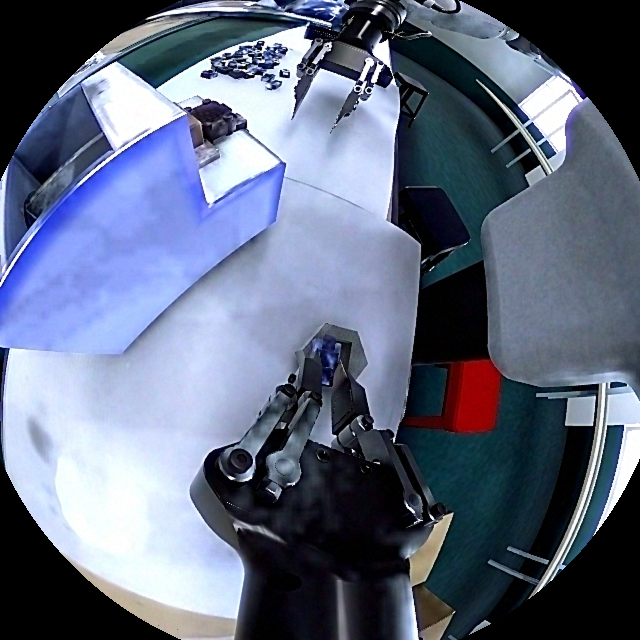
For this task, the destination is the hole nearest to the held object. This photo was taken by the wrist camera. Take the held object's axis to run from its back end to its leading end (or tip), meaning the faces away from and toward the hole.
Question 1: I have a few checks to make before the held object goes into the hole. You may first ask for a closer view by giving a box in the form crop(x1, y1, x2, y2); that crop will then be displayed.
crop(260, 290, 360, 390)
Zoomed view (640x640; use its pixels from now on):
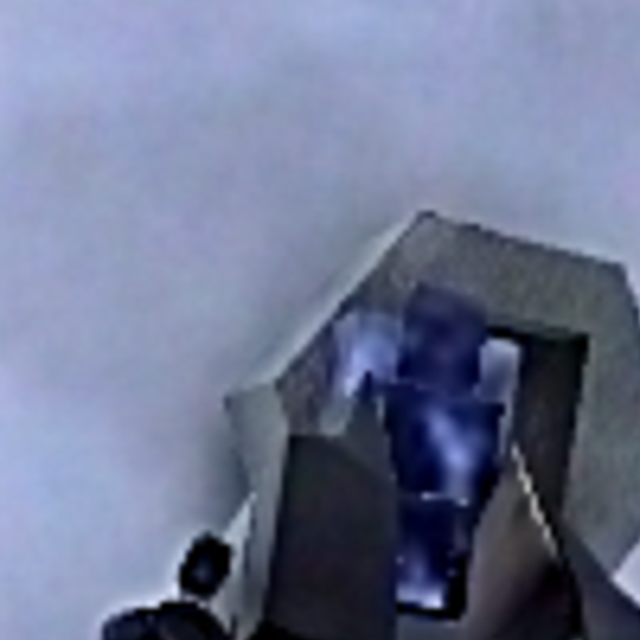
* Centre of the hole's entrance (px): (495,429)
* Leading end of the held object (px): (396,448)
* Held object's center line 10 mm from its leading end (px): (427,444)
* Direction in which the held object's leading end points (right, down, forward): [-0.32, 0.20, 0.93]
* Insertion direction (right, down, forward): [-0.31, 0.19, 0.93]
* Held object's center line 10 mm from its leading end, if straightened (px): (426,445)
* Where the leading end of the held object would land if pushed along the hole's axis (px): (395,448)
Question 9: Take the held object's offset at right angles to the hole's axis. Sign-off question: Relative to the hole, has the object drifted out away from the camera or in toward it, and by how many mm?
In toward the camera, 12 mm
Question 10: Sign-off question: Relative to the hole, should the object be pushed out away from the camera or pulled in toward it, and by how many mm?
Out away from the camera, 12 mm
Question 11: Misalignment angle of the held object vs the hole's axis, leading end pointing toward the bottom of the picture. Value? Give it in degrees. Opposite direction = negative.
0
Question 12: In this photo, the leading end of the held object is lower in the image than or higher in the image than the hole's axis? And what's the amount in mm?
1 mm lower
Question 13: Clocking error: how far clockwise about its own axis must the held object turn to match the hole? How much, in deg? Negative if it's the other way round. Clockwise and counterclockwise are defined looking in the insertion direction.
1
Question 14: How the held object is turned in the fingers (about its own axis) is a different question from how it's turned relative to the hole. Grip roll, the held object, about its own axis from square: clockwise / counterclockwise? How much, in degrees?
17 degrees counterclockwise
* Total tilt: 1 degree
